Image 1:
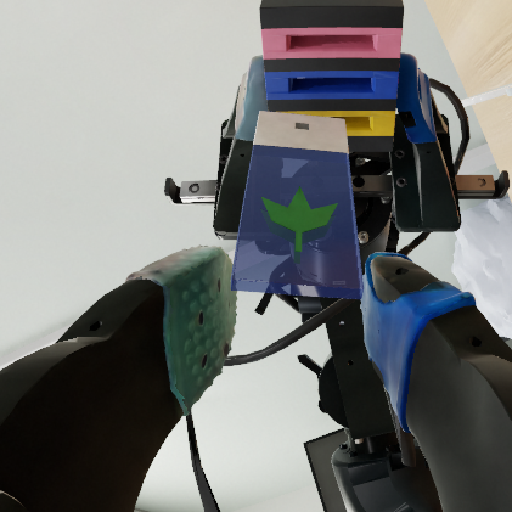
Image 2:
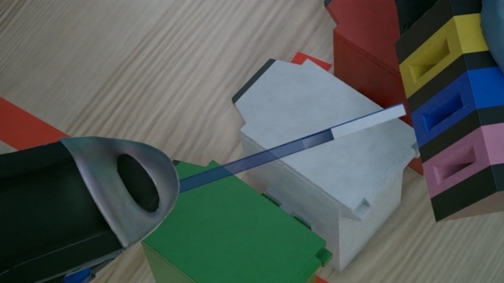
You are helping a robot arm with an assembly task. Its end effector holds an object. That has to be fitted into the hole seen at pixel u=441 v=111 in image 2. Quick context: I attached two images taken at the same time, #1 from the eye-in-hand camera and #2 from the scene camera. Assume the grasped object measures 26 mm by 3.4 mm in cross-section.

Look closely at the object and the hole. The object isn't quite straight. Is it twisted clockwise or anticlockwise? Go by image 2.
clockwise

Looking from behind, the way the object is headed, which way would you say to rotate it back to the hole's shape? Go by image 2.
Counterclockwise.

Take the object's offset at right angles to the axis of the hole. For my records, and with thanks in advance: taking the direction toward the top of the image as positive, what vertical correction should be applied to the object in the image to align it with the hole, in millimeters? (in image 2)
-1.4 mm

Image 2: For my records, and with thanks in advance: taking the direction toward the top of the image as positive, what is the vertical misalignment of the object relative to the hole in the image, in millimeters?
+1.4 mm

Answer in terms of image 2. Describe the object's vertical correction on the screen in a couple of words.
Move it down

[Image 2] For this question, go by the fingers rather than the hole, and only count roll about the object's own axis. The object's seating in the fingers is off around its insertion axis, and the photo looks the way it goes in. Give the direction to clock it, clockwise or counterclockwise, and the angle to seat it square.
counterclockwise, 7.8°

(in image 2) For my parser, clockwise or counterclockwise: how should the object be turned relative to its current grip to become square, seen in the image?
counterclockwise

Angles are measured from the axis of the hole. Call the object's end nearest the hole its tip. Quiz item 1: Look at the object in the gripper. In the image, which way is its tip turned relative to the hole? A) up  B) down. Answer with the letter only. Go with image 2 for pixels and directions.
A

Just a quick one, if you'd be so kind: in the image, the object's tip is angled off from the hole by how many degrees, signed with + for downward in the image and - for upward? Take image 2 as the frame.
-10.4°

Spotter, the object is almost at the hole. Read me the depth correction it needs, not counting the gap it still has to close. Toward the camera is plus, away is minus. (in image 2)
-8.9 mm

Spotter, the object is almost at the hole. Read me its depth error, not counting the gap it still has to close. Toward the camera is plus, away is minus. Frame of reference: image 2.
+8.9 mm
